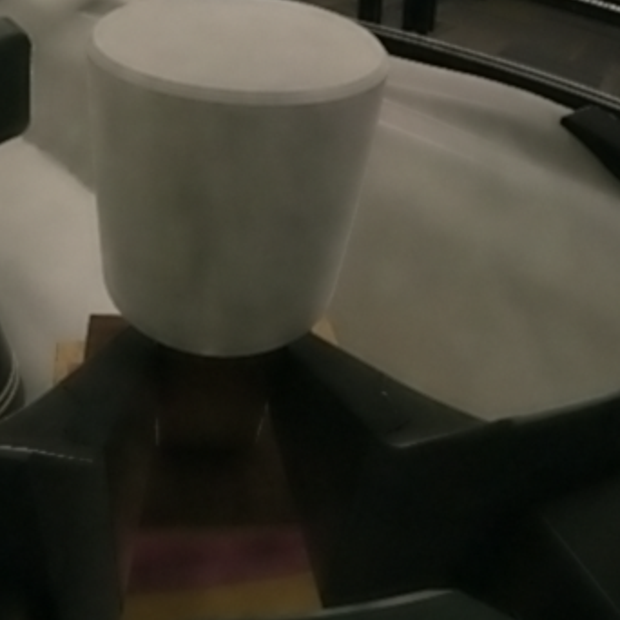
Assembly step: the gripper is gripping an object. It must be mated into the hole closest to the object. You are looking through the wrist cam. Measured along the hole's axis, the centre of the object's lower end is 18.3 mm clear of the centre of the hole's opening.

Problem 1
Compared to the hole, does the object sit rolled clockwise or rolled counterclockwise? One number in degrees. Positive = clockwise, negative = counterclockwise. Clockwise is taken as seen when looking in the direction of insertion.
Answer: 5
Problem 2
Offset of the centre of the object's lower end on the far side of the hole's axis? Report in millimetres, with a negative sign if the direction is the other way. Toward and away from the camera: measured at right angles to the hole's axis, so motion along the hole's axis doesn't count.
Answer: -0.7
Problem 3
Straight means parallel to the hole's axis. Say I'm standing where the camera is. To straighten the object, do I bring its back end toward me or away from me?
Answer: Away
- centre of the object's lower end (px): [203, 424]
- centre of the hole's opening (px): [201, 456]
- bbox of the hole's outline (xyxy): [87, 355, 342, 571]
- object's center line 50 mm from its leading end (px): [218, 283]
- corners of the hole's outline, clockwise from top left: [88, 379], [288, 355], [342, 538], [87, 571]
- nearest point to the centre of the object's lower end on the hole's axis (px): [199, 422]
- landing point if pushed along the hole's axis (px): [205, 458]
